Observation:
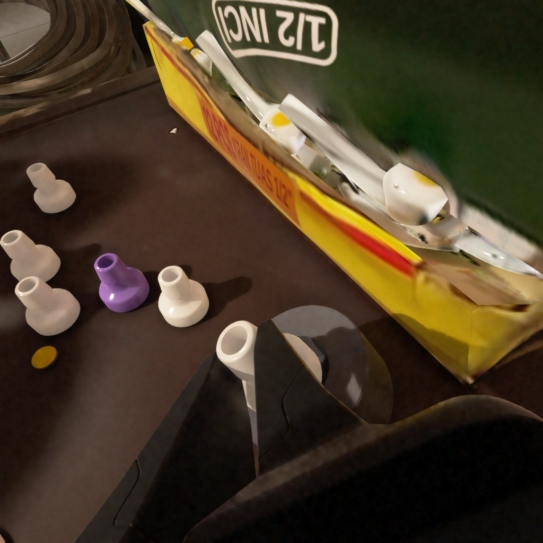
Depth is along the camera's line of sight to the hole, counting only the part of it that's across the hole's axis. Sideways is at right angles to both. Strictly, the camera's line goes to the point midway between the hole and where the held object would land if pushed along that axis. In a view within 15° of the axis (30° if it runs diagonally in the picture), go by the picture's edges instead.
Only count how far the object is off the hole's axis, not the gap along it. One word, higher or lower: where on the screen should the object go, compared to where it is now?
higher

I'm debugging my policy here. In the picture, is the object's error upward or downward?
Downward

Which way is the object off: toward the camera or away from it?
Toward the camera, 7.3 mm.

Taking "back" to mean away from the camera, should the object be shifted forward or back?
back
